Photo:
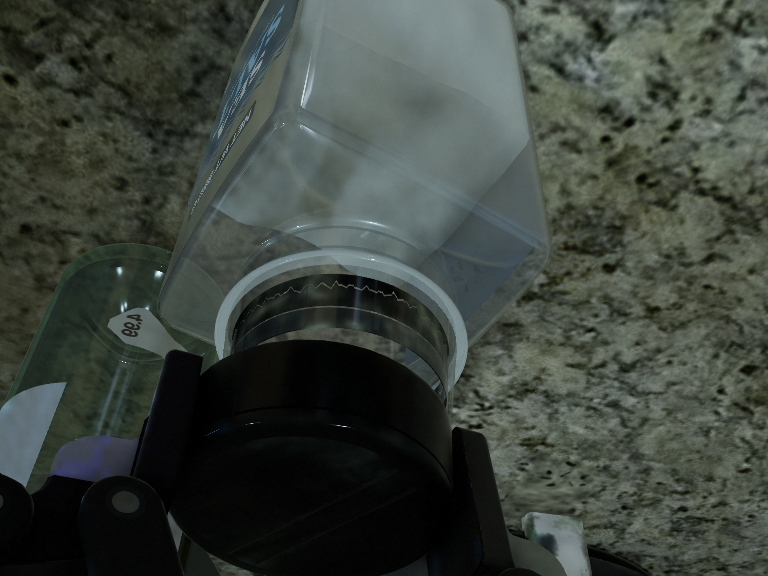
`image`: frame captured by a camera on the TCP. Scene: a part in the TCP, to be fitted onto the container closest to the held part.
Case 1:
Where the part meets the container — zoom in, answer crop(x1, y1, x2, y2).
crop(90, 126, 540, 576)
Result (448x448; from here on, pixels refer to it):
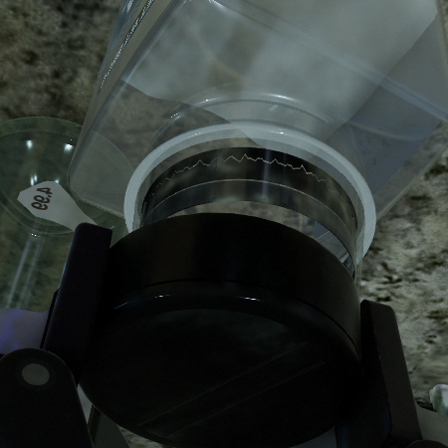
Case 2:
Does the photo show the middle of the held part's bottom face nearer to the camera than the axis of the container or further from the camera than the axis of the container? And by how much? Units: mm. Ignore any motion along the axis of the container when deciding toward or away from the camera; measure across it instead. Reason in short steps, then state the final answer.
Leading end at [226, 303], container at [244, 277]
Gap along the axis ≈ 5.3 mm
Pushed straight on, it lands at [228, 283]
Its miss has a component of 6.5 px further from the camera
Scale that way ≈ 3.04 px/mm
Offset = 6.5 / 3.04 = 2.1 mm
Final answer: 2.1 mm further
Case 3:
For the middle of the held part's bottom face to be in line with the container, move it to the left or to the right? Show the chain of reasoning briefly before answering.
Leading end at [226, 303], container at [244, 277]
Gap along the axis ≈ 5.3 mm
Pushed straight on, it lands at [228, 283]
Its miss has a component of 15.2 px to the left
Scale that way ≈ 4.79 px/mm
Offset = 15.2 / 4.79 = 3.2 mm
Final answer: Right
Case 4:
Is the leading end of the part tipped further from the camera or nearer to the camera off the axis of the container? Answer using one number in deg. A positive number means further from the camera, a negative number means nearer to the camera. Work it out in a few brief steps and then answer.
Leading end at [226, 303]
10 mm back along its center line: [221, 343]
If it were straight, that would be at [222, 343]
The difference has a component of 0.0 px nearer to the camera
At about 2.97 px/mm, that's 0.0 / 2.97 = 0.0 mm
Its rear end leans asin(0.0 / 10) = 0° that way
Final answer: 0
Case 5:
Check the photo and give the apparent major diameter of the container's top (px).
234
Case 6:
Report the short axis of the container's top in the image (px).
149
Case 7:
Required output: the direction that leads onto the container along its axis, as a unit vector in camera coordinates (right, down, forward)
[0.03, -0.68, 0.73]
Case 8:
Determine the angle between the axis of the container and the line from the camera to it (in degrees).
51
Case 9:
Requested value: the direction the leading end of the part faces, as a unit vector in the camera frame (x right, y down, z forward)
[0.04, -0.68, 0.73]
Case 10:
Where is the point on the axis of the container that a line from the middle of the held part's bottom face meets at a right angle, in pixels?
[242, 298]
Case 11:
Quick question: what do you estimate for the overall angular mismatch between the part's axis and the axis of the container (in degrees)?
0
